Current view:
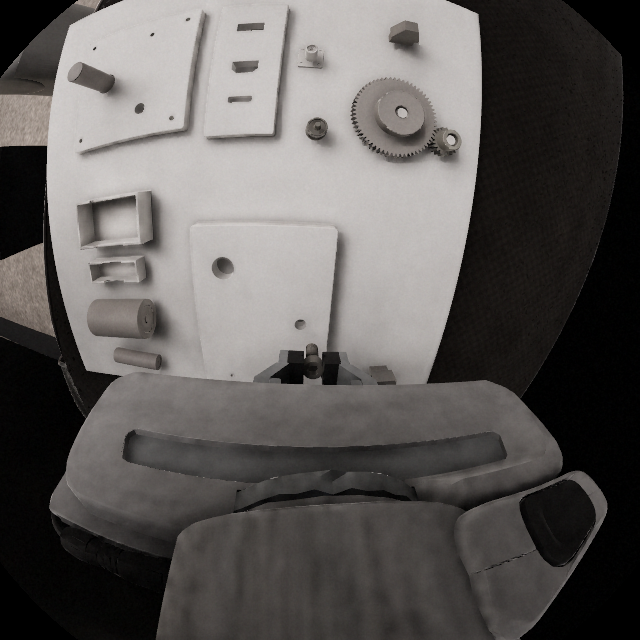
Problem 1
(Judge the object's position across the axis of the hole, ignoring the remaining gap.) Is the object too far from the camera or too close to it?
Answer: Too far from the camera, by 2 mm.
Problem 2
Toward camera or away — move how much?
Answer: 2 mm toward the camera.
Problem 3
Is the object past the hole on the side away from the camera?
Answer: Yes
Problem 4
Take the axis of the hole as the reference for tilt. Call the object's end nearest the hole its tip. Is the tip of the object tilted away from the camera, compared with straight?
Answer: Yes
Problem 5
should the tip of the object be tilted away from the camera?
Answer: no
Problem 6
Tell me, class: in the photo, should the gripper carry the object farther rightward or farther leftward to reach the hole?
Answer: It should carry it farther leftward.
